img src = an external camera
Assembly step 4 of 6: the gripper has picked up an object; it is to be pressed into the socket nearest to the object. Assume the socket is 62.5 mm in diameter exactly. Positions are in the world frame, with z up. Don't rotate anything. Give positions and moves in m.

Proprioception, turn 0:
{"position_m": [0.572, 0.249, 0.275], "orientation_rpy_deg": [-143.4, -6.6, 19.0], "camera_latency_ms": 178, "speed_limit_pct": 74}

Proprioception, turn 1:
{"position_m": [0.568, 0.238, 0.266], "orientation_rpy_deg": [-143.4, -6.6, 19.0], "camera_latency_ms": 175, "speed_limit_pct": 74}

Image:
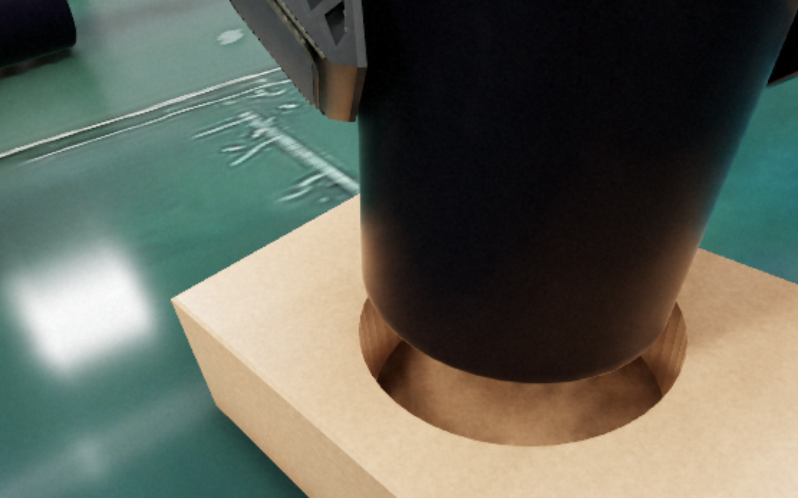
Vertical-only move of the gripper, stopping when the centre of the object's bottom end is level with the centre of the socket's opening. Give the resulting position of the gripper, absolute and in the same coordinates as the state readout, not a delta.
[0.568, 0.238, 0.261]
